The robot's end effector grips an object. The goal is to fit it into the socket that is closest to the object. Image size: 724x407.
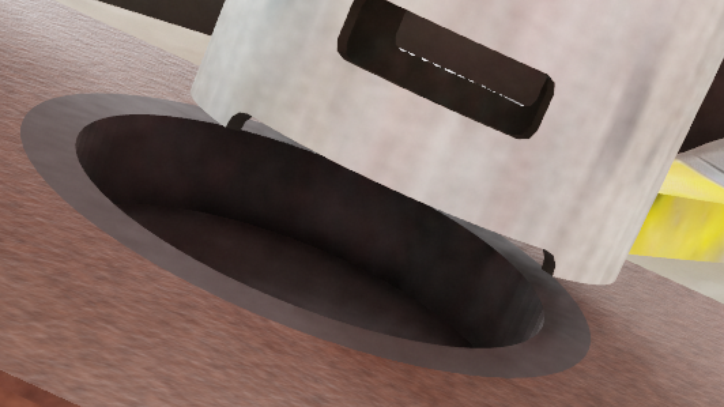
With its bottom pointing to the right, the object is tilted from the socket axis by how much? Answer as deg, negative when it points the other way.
-1
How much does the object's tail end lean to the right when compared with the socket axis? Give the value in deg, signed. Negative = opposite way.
+1
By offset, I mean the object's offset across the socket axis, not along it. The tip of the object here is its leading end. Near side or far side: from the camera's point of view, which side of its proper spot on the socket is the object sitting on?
Far side
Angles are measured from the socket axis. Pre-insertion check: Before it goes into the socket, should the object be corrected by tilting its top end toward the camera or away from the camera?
Its top end should be tilted 6° toward the camera.
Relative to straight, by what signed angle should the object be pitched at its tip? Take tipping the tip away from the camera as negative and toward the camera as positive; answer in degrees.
-6°
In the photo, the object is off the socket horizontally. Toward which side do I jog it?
The left side
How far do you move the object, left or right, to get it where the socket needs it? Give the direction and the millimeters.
8 mm left
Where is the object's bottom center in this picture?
[407, 181]
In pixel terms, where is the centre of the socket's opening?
[318, 222]
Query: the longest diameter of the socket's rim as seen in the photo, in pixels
502 px
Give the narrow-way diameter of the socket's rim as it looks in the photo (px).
149 px
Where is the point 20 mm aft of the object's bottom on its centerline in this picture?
[475, 27]
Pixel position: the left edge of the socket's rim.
[85, 126]
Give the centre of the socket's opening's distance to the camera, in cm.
17.6 cm
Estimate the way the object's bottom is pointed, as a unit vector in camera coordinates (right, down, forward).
[-0.41, 0.88, 0.25]
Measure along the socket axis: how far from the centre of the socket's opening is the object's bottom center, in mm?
7 mm
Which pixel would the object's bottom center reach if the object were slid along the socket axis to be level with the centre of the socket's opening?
[385, 234]
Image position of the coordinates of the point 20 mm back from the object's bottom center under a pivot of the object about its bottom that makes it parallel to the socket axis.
[471, 27]
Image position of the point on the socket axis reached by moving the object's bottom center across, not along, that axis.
[340, 166]
